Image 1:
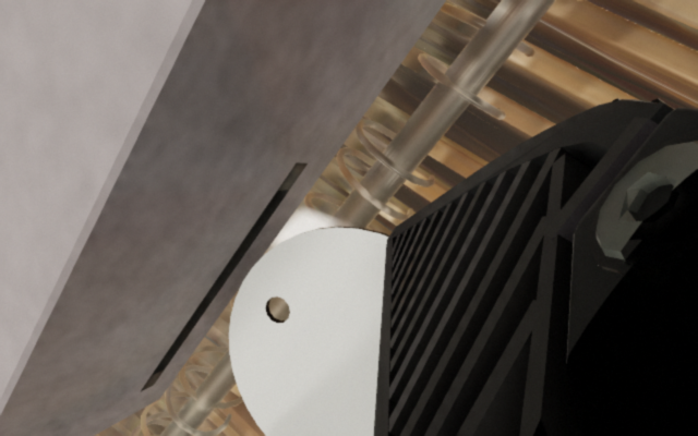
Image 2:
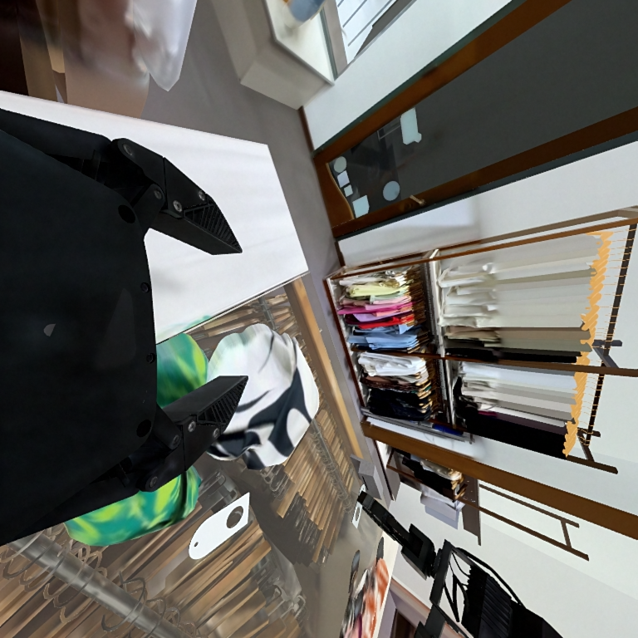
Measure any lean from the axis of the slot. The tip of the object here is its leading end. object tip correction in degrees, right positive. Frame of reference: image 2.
-4
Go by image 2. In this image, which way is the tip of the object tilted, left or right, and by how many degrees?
Right, 4 degrees
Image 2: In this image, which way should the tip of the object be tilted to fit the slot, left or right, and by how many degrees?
Left, 4 degrees
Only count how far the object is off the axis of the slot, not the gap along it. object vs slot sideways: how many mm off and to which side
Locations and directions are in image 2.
2 mm, left
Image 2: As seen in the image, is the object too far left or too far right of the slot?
Too far left
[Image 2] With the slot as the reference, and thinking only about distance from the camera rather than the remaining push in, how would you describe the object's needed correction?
Closer to the camera
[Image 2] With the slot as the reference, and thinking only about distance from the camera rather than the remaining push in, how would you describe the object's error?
Further from the camera than the target
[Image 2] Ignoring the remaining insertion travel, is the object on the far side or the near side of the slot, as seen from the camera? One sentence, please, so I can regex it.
It is on the far side.
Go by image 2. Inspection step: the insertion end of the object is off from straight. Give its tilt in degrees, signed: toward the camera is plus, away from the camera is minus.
9°
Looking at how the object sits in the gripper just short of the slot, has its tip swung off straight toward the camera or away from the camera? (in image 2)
Its tip has swung 9° toward the camera.
